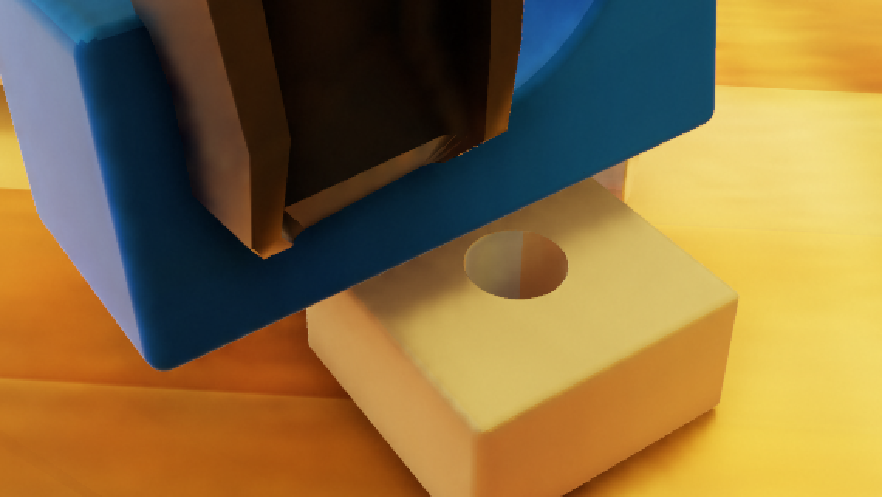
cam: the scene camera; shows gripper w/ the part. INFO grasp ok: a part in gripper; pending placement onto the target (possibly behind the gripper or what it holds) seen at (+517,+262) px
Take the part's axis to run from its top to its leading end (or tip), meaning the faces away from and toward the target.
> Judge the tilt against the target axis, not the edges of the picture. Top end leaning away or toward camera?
away

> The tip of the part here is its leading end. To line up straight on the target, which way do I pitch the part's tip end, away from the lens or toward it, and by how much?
Away from the lens, 5°

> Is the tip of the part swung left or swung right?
It's swung right.

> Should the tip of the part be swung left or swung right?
It should be swung left.

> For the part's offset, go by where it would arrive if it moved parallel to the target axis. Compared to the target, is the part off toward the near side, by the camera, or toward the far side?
Toward the far side, 9.3 mm.

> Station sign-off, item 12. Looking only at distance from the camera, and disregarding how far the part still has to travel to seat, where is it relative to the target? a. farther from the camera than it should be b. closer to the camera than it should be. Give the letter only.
a

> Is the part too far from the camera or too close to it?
Too far from the camera, by 9.3 mm.

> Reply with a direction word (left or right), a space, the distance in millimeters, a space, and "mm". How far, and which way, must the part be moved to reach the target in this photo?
right 12.2 mm
